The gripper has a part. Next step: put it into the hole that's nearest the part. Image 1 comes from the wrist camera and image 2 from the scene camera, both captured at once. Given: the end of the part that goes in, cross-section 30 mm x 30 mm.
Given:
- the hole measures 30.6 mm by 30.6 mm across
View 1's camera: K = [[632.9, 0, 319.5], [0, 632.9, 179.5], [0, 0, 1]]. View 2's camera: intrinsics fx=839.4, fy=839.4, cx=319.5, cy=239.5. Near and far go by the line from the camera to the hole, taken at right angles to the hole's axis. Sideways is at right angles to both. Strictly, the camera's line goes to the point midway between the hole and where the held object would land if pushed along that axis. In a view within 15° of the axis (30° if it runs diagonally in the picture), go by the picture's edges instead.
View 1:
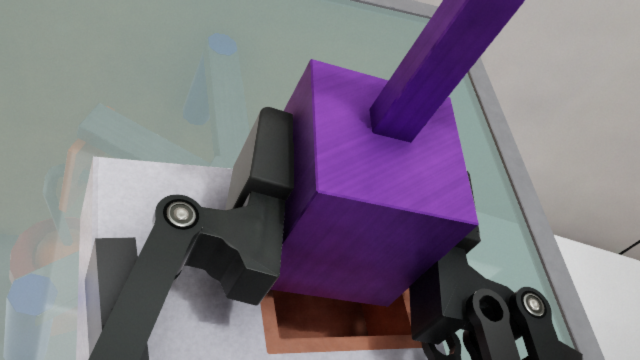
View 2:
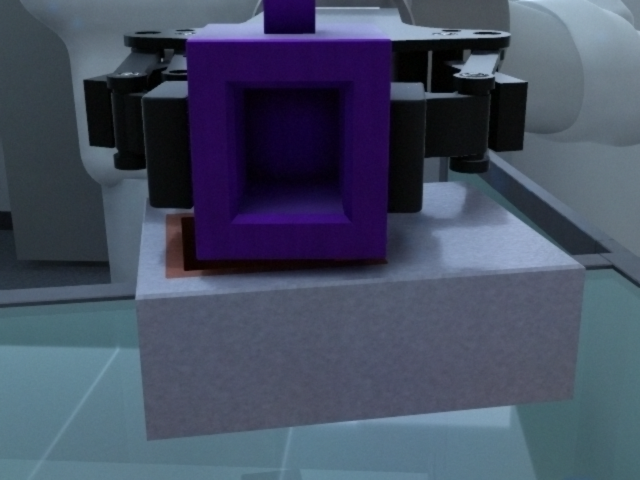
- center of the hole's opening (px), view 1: [335, 268]
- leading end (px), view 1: [319, 234]
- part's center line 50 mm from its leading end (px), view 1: [439, 76]
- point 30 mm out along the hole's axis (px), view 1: [402, 193]
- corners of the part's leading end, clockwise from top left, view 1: [254, 165], [375, 191], [388, 307], [251, 287]
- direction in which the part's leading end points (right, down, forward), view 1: [-0.38, 0.56, 0.73]
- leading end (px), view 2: [292, 230]
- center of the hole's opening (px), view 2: [267, 236]
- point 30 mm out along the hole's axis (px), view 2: [262, 70]
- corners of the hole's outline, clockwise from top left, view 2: [181, 217], [333, 208], [367, 259], [183, 271]
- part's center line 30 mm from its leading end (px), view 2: [290, 55]
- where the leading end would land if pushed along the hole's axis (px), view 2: [292, 246]
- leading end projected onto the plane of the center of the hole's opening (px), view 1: [314, 241]

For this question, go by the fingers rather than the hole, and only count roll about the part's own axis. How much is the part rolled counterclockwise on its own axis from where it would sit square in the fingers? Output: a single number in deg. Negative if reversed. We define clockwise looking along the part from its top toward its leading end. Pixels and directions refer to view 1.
4.9

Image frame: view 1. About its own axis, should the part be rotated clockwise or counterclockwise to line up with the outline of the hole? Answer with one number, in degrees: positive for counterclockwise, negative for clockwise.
8.6

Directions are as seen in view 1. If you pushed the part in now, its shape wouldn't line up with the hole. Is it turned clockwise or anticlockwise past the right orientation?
It's turned clockwise past it.

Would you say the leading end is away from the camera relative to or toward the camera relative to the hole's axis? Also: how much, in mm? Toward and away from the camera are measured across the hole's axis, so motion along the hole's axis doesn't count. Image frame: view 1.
away, 2.0 mm

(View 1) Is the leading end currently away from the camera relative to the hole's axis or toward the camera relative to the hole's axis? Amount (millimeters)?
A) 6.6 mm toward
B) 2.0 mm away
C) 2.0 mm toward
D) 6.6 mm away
B

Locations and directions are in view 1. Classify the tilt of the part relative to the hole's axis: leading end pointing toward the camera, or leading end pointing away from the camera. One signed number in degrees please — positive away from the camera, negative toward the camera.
0.0

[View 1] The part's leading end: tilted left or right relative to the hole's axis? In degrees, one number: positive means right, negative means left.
0.5

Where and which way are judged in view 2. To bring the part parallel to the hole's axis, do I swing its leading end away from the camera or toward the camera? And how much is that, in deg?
toward, 0.3°

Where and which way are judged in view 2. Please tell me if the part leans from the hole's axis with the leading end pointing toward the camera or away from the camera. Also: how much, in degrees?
away, 0.3°

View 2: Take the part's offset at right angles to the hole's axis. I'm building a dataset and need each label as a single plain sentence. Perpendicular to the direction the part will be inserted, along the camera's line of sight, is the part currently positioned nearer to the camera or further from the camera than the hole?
It is positioned nearer to the camera.

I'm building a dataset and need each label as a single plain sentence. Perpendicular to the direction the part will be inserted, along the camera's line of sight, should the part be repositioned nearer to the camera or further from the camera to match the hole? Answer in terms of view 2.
It should be repositioned further from the camera.
